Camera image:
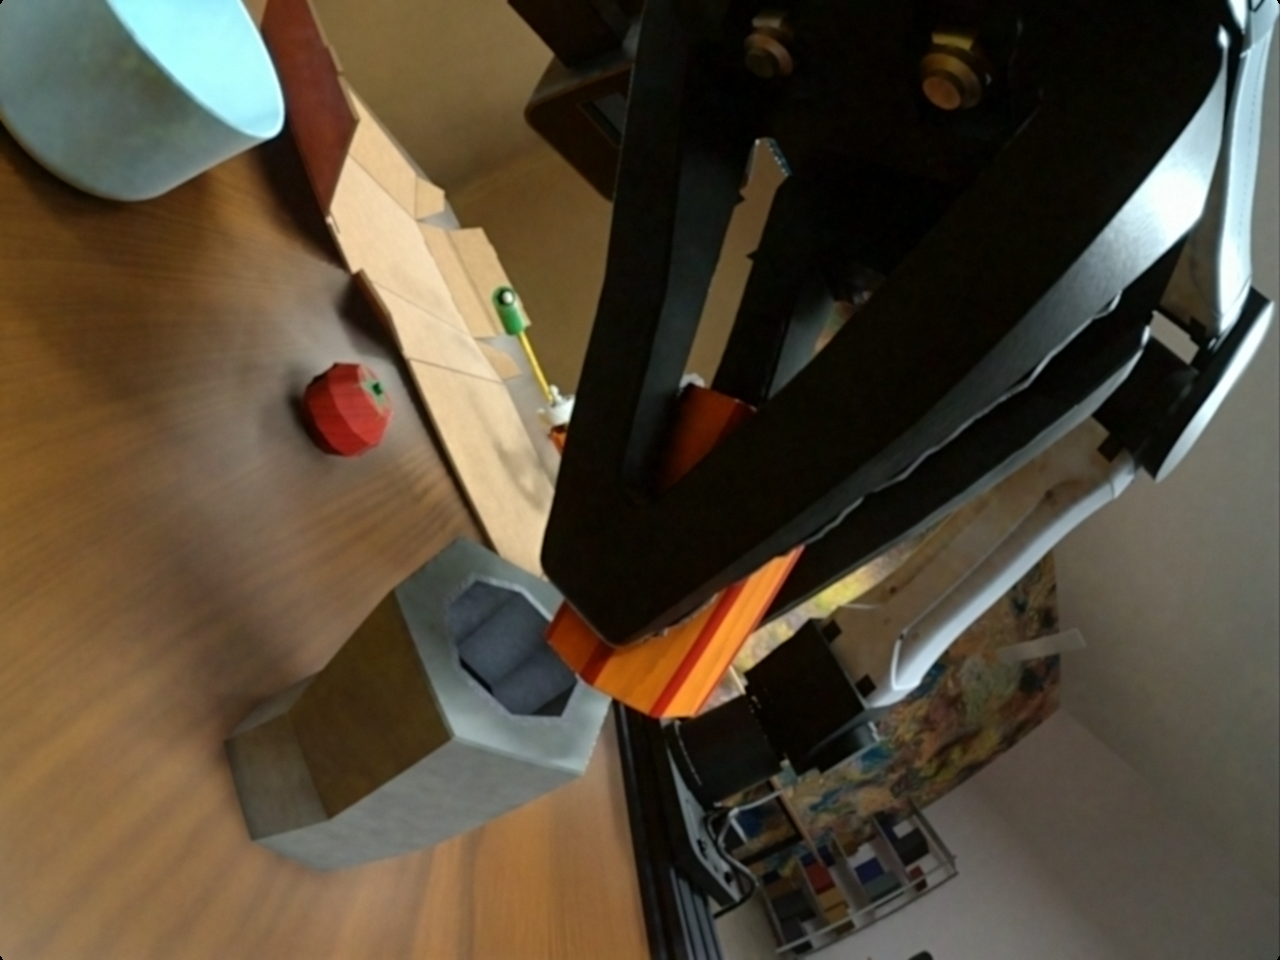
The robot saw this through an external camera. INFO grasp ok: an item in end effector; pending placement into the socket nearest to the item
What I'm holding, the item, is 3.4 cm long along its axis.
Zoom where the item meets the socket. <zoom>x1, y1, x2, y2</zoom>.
<zoom>320, 460, 800, 940</zoom>
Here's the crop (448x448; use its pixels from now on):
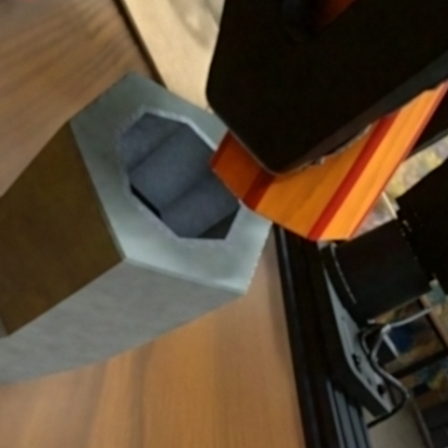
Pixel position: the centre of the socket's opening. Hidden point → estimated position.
[183, 175]
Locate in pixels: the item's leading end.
[281, 192]
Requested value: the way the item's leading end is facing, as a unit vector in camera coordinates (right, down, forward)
[-0.49, 0.87, 0.05]
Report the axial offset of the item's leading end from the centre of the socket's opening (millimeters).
15.4
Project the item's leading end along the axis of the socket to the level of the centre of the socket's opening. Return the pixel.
[210, 240]
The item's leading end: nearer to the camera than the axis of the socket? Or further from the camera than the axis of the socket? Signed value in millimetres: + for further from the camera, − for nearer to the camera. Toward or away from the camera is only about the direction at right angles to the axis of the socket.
-4.5
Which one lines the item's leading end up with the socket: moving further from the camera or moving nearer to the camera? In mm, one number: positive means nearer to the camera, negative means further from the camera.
-4.5
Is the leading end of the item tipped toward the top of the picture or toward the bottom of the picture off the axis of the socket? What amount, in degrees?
21.0 degrees down
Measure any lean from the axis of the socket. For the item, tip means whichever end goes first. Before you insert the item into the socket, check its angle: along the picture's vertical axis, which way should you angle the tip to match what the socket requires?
Up
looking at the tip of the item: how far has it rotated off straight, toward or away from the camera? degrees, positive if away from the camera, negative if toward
-10.9°
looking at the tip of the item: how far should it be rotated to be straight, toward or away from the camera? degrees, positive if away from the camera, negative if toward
+10.9°
